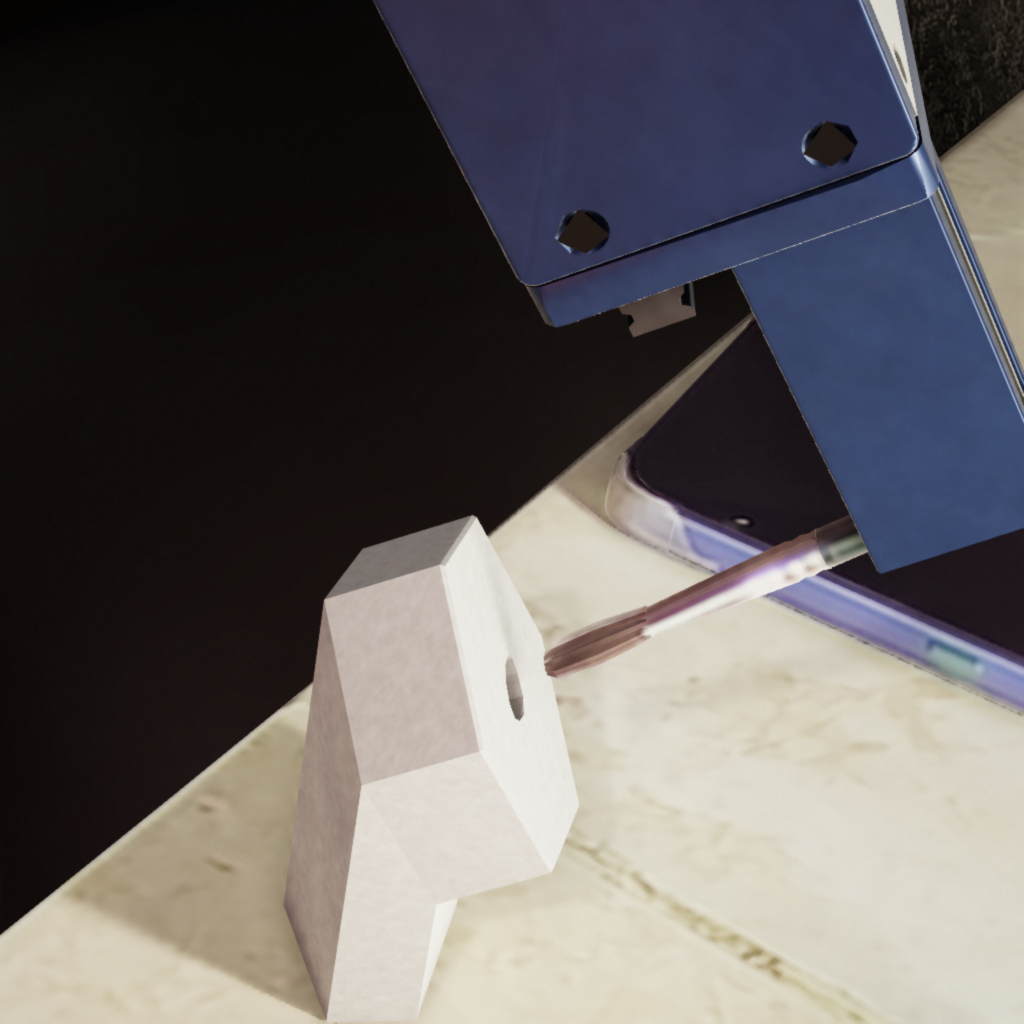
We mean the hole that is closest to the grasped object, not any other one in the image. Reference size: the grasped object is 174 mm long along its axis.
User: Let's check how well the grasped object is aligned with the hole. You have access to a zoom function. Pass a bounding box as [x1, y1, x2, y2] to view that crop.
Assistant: [460, 540, 740, 820]
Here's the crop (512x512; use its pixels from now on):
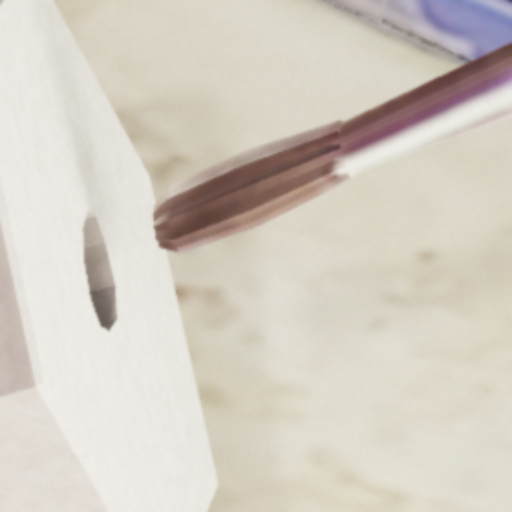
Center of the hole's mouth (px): [99, 273]
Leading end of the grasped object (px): [158, 227]
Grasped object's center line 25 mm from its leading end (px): [436, 109]
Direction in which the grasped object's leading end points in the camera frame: [-0.87, 0.38, 0.32]
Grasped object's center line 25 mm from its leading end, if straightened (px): [455, 139]
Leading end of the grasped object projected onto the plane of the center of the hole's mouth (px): [101, 243]
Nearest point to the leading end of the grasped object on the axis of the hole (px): [156, 257]
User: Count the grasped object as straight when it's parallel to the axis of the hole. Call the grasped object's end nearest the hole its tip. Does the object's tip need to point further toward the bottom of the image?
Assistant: No
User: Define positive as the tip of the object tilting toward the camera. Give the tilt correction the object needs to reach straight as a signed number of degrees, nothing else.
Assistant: 6
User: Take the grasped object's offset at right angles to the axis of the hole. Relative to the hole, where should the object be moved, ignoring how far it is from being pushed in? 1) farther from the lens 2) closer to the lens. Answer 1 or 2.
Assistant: 2
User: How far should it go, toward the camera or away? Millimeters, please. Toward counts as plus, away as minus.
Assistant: +3 mm
